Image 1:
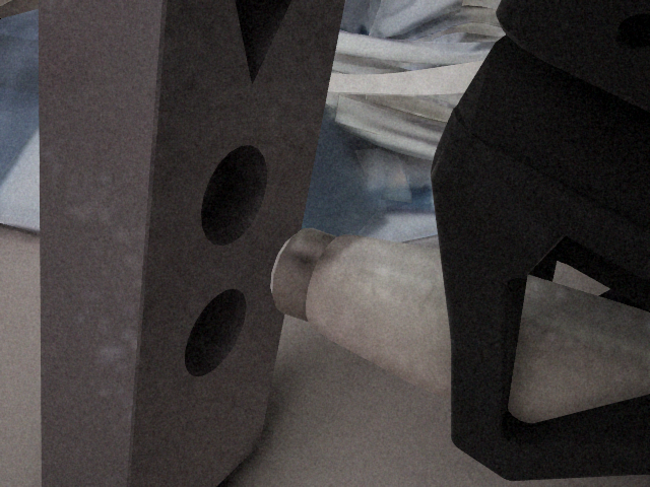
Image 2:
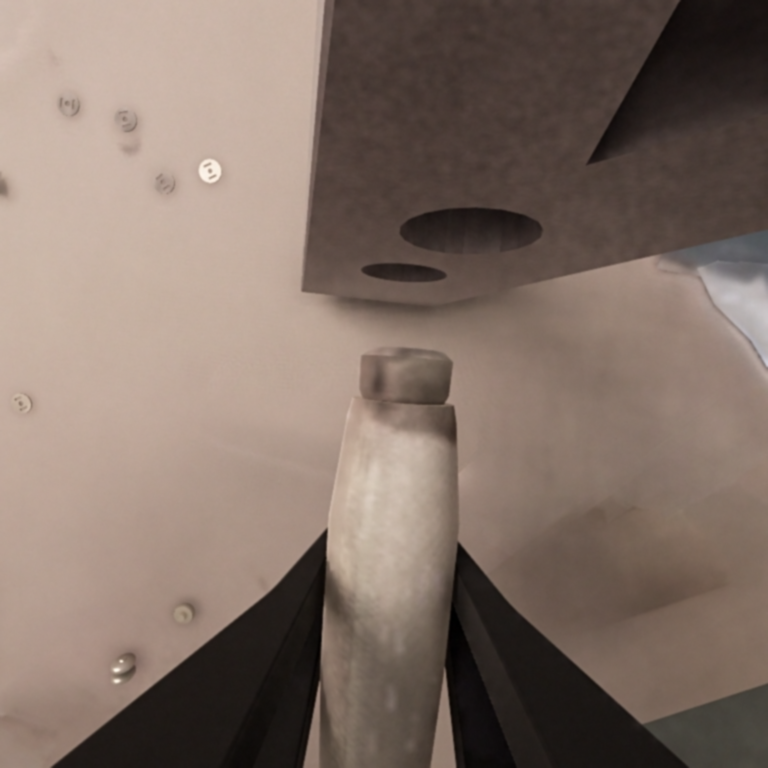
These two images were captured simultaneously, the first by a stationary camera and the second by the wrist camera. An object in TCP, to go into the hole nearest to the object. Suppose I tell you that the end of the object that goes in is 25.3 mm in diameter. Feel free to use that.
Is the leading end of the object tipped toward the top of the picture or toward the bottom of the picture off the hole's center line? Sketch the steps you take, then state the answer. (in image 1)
Leading end at (291, 268)
50 mm back along its center line: (484, 334)
If it were straight, that would be at (480, 351)
The difference has a component of 16.8 px toward the top of the picture
At about 4.58 px/mm, that's 16.8 / 4.58 = 3.7 mm
Its back end leans asin(3.7 / 50) = 4° that way, so its leading end points toward the bottom of the picture
=> Down

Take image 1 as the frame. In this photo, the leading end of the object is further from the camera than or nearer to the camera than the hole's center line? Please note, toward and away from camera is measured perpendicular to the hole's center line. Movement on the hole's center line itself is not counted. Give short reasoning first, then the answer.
Image 1: leading end at (291, 268), hole at (236, 196)
Image 2: leading end at (406, 351), hole at (467, 235)
Let g be the gap along the axis, d the offset away from image 1's camera, and s the offset downward in image 1
s ≈ 12.0 mm
In image 1 it looks 19.5 mm out along the axis: 0.85 g + 0.53 d - 0.02 s = 19.5
In image 2 it looks -11.6 mm across the axis (right is positive): 0.6 d - 0.8 s = -11.6
Solving: g = 25.3 mm, d = -3.3 mm
=> Nearer

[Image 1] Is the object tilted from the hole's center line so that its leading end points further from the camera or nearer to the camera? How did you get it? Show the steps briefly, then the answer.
If it were straight, the object would be seen about 66° from end-on
It's seen about 62° from end-on
Its back end leans 66 - 62 = 4° nearer to the camera, so its leading end points further from the camera
=> Further
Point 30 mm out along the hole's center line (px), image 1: (329, 233)
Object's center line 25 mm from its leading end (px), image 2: (398, 454)
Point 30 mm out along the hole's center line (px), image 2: (453, 375)
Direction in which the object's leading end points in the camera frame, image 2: [0.08, -1.00, -0.02]
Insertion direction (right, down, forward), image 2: [0.08, -0.99, -0.12]
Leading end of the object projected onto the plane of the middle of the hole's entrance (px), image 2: (416, 241)
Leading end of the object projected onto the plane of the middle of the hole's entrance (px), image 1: (213, 234)

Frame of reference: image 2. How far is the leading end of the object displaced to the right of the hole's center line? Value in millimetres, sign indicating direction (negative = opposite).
-11.3

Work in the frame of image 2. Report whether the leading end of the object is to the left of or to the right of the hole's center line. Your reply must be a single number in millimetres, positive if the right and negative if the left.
-11.3
